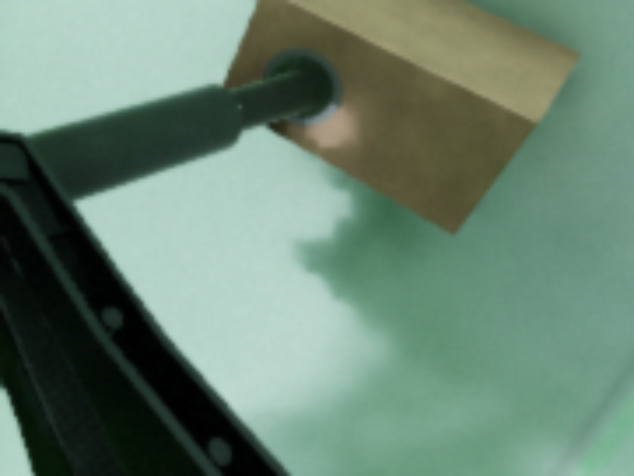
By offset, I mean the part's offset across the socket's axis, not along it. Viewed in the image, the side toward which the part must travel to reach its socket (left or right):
Left

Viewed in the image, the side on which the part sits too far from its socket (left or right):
Right

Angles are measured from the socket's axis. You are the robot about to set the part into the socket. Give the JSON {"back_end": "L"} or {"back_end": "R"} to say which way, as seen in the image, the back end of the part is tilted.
{"back_end": "L"}

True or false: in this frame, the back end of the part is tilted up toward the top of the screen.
True

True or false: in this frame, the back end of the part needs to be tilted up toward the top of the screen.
False
